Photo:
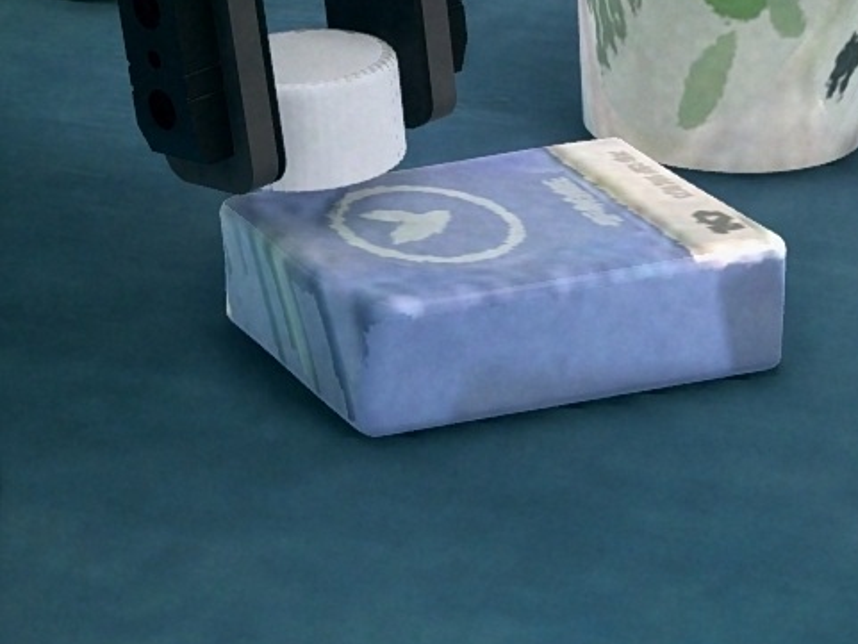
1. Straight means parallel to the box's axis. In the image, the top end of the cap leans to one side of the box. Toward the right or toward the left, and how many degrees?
Toward the left, 6.2°

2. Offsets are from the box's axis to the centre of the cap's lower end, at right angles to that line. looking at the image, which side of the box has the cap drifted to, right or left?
left

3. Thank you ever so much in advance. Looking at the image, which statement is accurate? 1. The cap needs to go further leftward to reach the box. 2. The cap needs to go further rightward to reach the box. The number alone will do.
2
